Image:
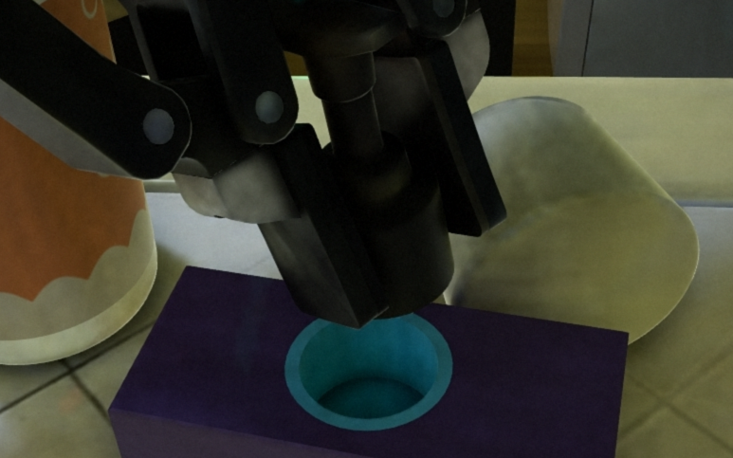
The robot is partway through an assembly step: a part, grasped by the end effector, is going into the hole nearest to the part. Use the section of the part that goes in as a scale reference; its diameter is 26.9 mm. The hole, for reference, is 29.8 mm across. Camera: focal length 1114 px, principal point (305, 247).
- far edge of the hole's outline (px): (366, 314)
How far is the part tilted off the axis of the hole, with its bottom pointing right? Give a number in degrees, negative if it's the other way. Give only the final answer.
6
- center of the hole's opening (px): (368, 364)
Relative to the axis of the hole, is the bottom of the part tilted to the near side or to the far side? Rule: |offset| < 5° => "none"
none
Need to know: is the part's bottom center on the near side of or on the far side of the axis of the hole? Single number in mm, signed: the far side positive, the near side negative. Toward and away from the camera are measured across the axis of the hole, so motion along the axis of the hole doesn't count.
-2.3
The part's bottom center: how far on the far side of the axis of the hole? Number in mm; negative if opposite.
-2.3
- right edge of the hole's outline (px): (438, 361)
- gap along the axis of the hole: 28.1 mm
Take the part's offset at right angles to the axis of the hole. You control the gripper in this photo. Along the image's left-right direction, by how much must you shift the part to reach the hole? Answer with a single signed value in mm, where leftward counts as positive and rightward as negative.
+4.4 mm
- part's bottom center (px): (386, 274)
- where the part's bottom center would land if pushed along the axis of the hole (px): (389, 371)
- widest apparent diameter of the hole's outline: 139 px
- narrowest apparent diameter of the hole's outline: 104 px
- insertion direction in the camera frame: [0.07, 0.75, 0.66]
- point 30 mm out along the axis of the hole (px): (362, 259)
